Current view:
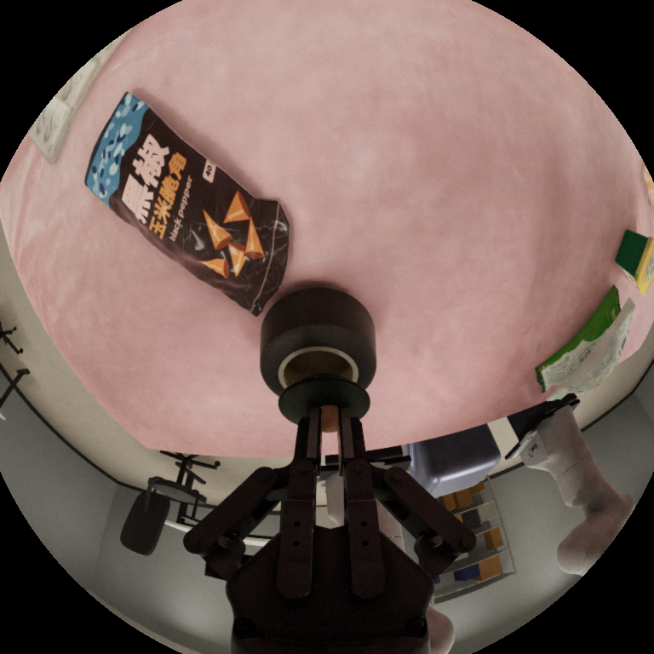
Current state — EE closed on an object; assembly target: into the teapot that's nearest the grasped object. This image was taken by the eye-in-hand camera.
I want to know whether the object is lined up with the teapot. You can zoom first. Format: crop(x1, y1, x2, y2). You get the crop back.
crop(280, 310, 410, 440)
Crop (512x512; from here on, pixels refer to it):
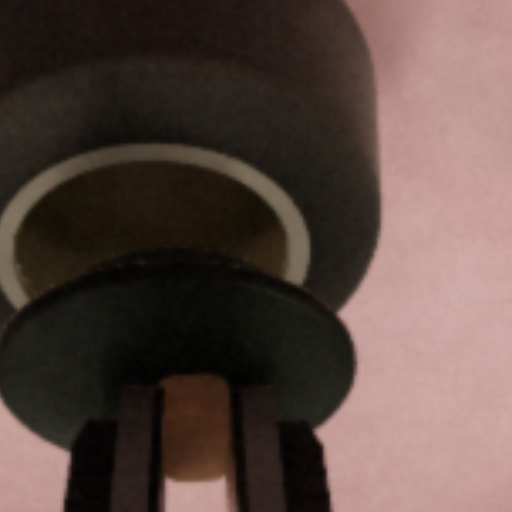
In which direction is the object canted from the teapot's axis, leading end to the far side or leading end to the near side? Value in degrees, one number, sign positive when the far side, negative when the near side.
-3
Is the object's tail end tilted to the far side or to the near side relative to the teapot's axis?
Far side
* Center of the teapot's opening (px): [151, 265]
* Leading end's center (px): [173, 324]
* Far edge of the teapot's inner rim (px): [154, 350]
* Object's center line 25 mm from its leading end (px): [175, 448]
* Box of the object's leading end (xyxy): [53, 245, 294, 388]
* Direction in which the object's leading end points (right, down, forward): [-0.02, -0.62, 0.79]
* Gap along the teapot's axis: 13.6 mm
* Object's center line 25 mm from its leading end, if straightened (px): [177, 444]
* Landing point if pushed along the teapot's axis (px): [171, 267]
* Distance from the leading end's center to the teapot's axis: 3.8 mm
